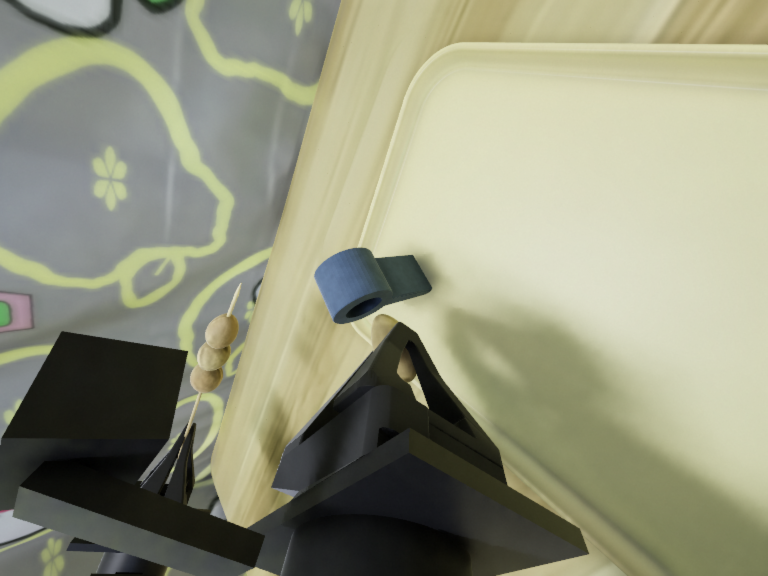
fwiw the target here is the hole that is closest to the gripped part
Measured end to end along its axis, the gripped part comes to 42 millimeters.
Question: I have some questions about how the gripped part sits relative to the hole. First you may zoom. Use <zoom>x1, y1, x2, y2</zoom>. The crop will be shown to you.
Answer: <zoom>310, 230, 490, 410</zoom>
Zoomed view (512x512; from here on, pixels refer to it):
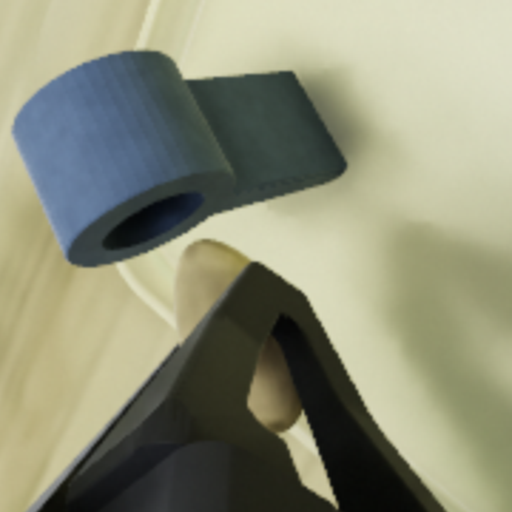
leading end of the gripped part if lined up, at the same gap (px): (172, 260)
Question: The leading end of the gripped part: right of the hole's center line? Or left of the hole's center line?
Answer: right
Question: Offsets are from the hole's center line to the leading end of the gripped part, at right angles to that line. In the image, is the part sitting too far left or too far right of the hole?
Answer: Right
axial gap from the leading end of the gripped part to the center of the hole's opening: 10 mm
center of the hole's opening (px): (153, 221)
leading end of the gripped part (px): (193, 242)
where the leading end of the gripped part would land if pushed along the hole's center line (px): (174, 202)
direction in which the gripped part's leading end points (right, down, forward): [-0.44, -0.85, 0.31]
